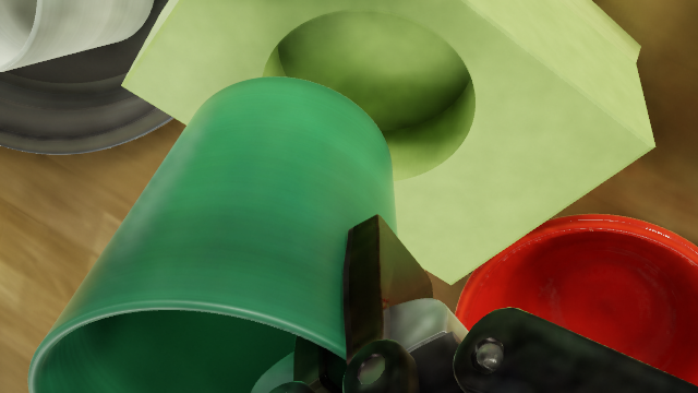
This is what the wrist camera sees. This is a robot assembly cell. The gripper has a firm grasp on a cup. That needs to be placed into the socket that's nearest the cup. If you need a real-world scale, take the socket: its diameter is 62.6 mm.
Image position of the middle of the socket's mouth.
(366, 104)
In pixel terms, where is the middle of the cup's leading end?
(289, 159)
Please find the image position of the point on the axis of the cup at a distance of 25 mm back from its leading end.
(273, 223)
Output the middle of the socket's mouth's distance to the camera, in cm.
23.2 cm
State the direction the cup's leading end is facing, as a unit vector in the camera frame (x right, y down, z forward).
[0.11, -0.67, 0.73]
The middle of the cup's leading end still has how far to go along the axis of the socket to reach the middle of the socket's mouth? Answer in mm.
25.6 mm
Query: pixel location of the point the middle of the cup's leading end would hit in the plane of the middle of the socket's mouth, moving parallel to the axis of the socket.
(304, 102)
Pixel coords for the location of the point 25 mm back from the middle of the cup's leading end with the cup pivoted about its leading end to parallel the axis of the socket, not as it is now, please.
(271, 226)
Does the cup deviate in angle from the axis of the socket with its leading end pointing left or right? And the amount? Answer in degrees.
0°
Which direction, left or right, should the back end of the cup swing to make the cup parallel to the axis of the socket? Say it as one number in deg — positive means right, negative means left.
0
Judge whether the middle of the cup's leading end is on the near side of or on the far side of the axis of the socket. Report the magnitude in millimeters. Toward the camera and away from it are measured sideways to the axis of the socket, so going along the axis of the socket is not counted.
far side, 4.4 mm
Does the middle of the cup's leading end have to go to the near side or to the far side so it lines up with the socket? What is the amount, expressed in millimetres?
near side, 4.4 mm
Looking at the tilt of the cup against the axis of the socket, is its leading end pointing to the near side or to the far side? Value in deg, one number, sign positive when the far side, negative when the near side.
2
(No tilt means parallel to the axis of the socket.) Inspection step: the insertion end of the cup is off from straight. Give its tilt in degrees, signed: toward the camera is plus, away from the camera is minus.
-2°
